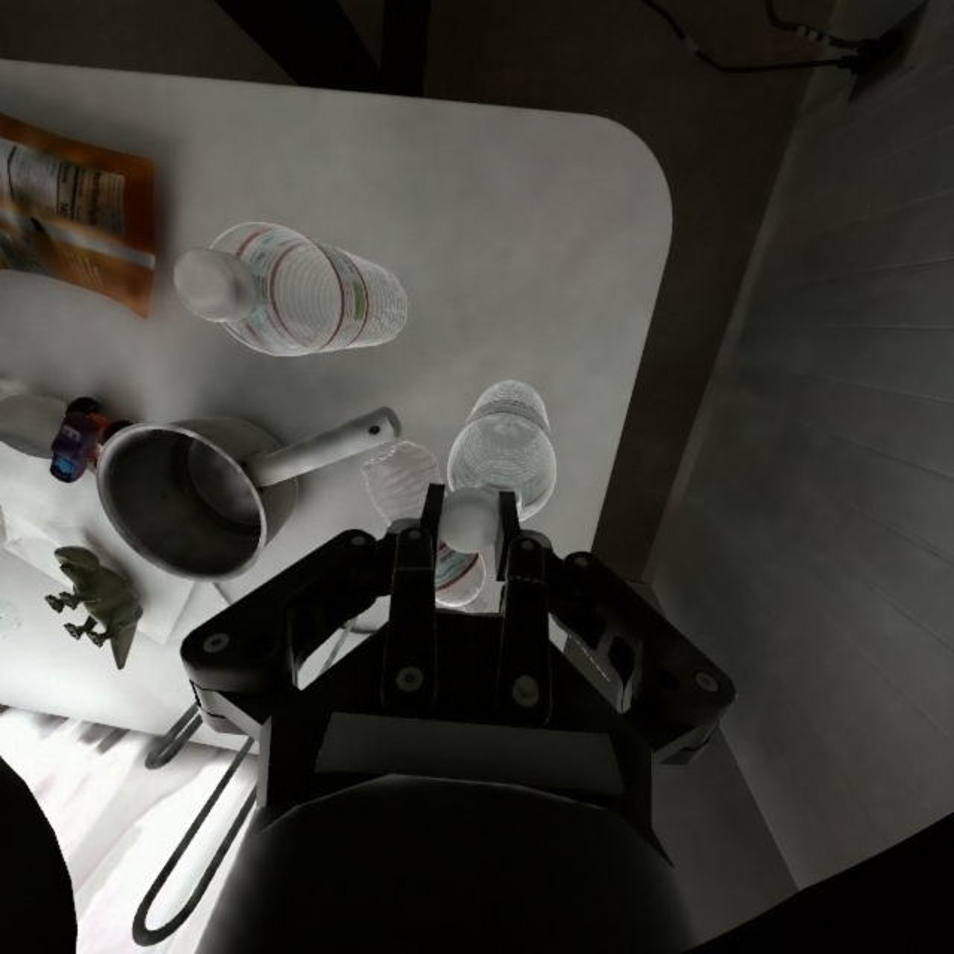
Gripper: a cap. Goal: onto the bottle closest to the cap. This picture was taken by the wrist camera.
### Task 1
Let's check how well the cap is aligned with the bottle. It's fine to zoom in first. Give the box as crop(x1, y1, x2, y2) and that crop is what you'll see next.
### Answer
crop(400, 400, 580, 580)
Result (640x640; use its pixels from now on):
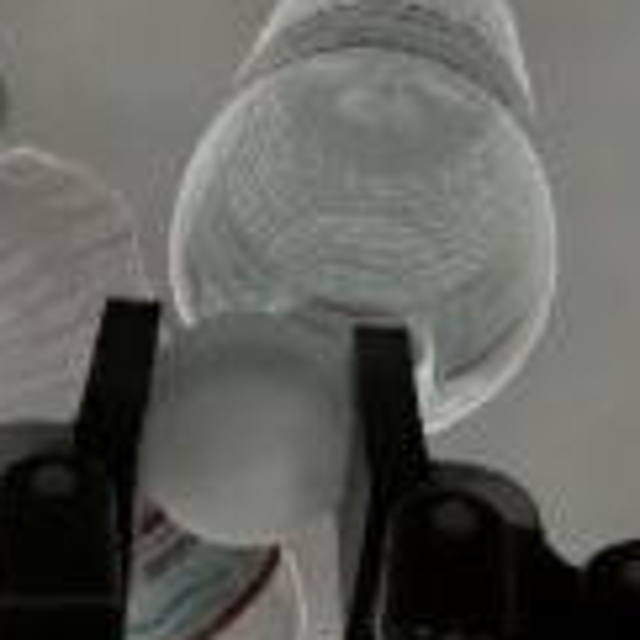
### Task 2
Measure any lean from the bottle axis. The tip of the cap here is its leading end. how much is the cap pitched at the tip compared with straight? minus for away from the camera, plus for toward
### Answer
-6°
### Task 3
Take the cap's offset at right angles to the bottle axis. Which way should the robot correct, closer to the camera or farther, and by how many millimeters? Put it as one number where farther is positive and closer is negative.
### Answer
-4.0 mm
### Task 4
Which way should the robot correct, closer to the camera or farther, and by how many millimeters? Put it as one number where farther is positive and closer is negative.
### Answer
-4.0 mm
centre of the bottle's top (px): (345, 345)
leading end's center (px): (248, 413)
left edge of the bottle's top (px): (244, 323)
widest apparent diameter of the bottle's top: 207 px
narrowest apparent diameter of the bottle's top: 183 px
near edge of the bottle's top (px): (367, 251)
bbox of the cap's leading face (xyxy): [140, 310, 356, 511]
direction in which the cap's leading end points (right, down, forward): [-0.01, -0.29, 0.96]
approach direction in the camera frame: [0.11, -0.37, 0.92]
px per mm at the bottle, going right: 7.2
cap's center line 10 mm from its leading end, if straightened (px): (238, 451)
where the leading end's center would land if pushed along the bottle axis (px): (265, 354)
